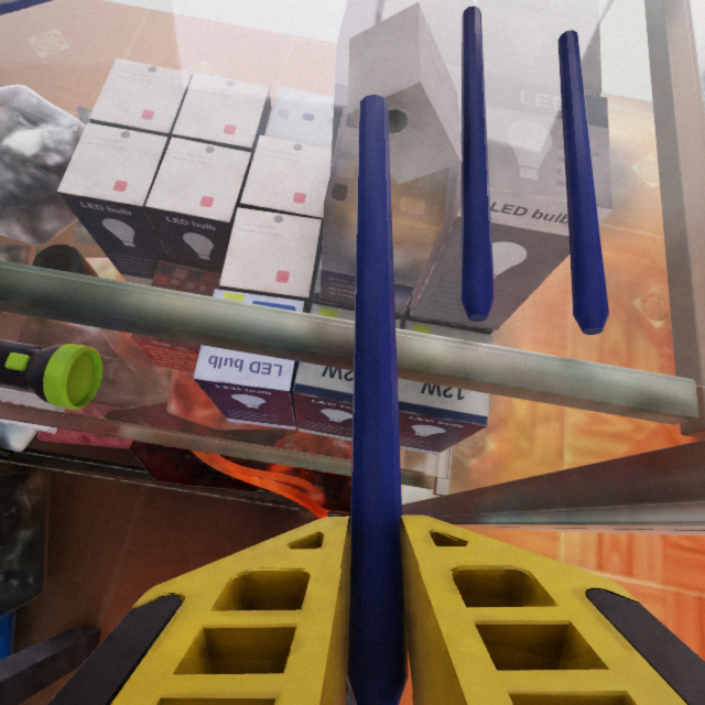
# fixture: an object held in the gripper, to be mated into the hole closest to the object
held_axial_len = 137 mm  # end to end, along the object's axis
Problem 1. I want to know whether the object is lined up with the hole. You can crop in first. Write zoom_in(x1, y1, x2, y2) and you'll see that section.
zoom_in(250, 0, 520, 270)
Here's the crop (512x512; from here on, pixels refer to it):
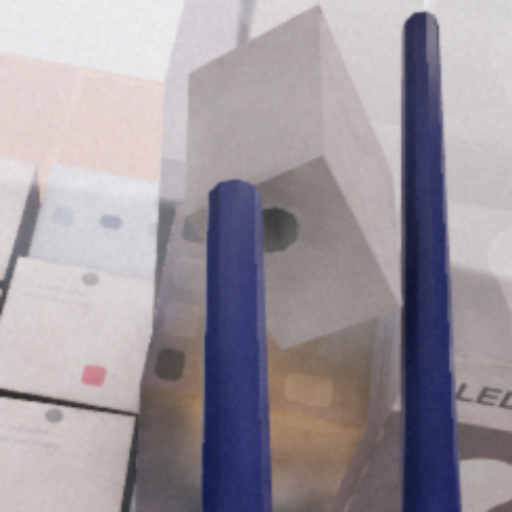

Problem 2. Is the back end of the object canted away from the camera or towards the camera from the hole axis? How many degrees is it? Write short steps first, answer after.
If it were straight, the object would be seen about 43° from end-on
It's seen about 42° from end-on
Its back end leans 43 - 42 = 1° towards the camera, so its leading end points away from the camera
Answer: Towards, 1 degree

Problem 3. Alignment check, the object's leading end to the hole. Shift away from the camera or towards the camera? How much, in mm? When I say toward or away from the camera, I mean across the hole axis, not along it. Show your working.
Leading end at (233, 202), hole at (270, 231)
Gap along the axis ≈ 10.7 mm
Pushed straight in, it lands at (234, 146)
Its miss has a component of 85.6 px towards the camera
Scale that way ≈ 5.36 px/mm
Offset = 85.6 / 5.36 = 16.0 mm
Answer: Away, 16.0 mm

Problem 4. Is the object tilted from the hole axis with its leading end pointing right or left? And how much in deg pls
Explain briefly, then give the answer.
Leading end at (233, 202)
30 mm back along its center line: (235, 375)
If it were straight, that would be at (232, 377)
The difference has a component of 2.9 px right
At about 7.62 px/mm, that's 2.9 / 7.62 = 0.4 mm
Its back end leans asin(0.4 / 30) = 1° that way, so its leading end points left
Answer: Left, 1 degree

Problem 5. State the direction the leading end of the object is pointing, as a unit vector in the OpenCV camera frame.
[0.01, -0.94, 0.35]
